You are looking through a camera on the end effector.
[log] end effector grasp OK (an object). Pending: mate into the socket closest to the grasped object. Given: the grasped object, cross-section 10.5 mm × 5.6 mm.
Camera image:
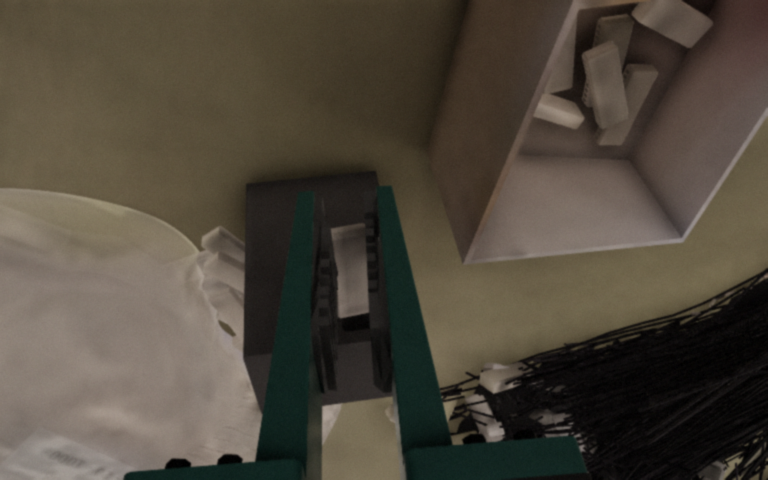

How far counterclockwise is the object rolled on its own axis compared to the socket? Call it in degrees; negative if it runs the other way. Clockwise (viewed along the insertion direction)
7

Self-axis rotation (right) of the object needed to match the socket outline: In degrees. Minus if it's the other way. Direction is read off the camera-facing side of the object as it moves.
-7

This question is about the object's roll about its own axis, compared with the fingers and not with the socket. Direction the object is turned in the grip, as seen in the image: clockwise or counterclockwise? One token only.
counterclockwise

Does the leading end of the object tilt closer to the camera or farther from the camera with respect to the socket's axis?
closer

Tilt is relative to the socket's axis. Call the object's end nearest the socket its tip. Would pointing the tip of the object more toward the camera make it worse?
Yes

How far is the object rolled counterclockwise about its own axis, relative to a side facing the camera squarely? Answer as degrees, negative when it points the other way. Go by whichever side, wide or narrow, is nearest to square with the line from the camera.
10

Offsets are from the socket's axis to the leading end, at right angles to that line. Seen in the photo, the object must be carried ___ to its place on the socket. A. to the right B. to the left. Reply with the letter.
A

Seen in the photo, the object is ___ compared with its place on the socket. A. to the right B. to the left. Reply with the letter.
B

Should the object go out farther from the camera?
No

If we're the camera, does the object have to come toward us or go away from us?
toward us

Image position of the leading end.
(353, 310)

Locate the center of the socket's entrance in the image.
(360, 320)

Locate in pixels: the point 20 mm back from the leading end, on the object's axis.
(350, 263)

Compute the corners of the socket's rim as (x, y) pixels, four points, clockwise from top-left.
(340, 314), (377, 309), (380, 327), (342, 332)

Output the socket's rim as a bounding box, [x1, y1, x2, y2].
[340, 309, 380, 332]

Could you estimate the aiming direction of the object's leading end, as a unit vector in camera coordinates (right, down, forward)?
[0.01, 0.75, 0.66]

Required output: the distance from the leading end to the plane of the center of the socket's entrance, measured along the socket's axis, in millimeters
1.3

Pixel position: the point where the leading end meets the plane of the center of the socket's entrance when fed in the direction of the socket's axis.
(353, 312)

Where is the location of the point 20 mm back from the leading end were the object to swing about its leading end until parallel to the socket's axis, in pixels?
(350, 268)
